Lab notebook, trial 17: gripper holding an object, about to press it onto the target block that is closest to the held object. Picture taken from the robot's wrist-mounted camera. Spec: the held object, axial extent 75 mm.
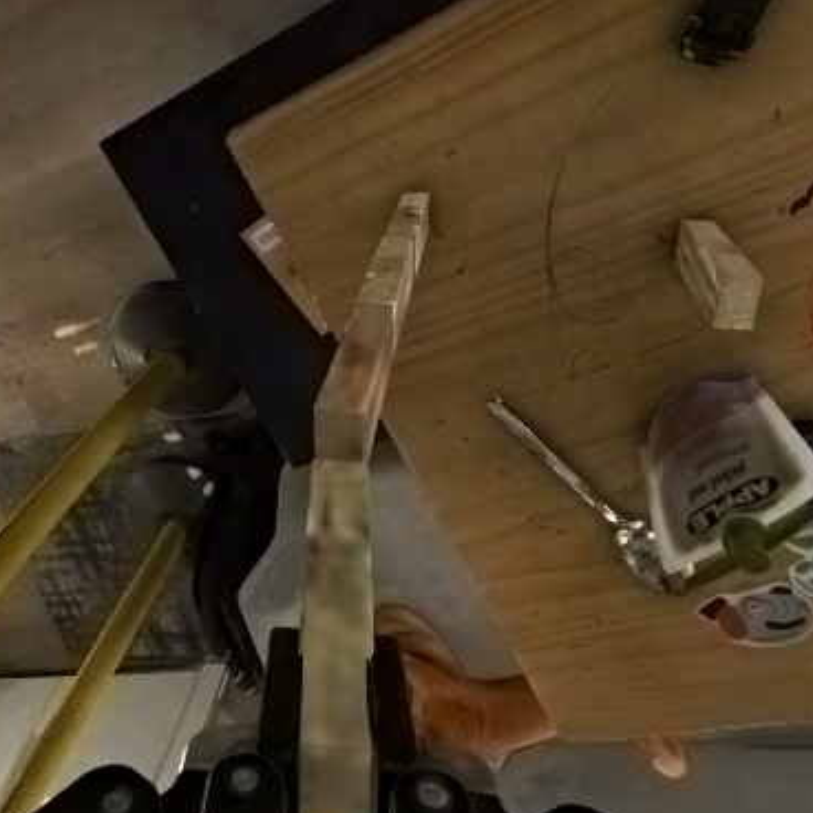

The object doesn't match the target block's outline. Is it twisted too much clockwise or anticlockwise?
clockwise

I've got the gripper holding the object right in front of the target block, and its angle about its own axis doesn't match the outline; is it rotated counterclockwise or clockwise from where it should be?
It's rotated 3° clockwise from where it should be.

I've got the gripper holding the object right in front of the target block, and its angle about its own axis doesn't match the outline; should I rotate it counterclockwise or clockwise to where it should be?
Rotate it 3° counterclockwise.

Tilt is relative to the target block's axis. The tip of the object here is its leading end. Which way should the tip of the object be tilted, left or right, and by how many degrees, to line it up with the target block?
Right, 11 degrees

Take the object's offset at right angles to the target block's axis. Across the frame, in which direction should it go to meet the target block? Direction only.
left

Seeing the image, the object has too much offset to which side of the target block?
The right

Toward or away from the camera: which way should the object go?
Toward the camera

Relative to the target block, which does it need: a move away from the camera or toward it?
toward

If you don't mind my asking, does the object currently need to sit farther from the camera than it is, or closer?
closer
